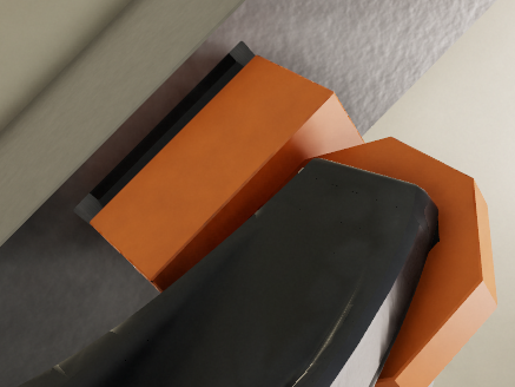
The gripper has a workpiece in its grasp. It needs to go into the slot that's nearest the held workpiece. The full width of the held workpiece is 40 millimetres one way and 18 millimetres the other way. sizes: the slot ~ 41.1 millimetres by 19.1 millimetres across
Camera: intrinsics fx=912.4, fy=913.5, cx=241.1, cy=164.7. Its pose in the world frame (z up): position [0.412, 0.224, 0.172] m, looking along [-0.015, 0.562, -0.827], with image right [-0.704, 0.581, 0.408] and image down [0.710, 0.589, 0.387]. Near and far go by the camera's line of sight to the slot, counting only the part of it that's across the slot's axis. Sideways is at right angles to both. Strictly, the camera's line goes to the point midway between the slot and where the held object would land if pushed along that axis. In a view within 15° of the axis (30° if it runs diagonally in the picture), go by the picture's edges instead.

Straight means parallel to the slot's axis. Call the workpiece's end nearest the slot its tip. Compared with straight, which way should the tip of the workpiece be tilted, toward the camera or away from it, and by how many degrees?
Away from the camera, 6°
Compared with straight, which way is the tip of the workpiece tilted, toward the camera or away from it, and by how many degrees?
Toward the camera, 6°
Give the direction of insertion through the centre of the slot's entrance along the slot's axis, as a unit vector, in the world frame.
[0.00, 0.00, -1.00]
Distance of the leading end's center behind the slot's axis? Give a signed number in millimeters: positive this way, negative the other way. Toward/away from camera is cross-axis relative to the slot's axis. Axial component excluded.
0.0
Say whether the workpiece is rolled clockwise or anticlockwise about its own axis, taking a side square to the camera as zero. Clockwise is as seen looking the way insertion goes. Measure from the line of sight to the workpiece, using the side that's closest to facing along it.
clockwise
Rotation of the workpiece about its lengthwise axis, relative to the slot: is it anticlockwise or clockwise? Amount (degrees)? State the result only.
5 degrees clockwise
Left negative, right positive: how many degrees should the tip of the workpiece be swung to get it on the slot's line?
7°
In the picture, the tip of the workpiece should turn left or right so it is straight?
right
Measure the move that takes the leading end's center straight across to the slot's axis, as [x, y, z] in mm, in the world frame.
[0.0, 0.0, 0.0]
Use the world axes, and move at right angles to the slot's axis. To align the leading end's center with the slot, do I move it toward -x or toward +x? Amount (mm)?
0.0 mm
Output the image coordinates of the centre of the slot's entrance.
(191, 158)
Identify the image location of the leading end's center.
(200, 168)
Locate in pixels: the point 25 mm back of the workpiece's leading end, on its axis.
(286, 228)
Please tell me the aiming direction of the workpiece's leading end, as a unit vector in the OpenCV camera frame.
[-0.55, -0.36, 0.75]
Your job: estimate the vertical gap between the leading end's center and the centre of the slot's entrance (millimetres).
4.6
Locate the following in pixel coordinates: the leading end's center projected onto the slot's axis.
(200, 168)
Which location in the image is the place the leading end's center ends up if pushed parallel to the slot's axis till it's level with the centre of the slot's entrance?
(191, 158)
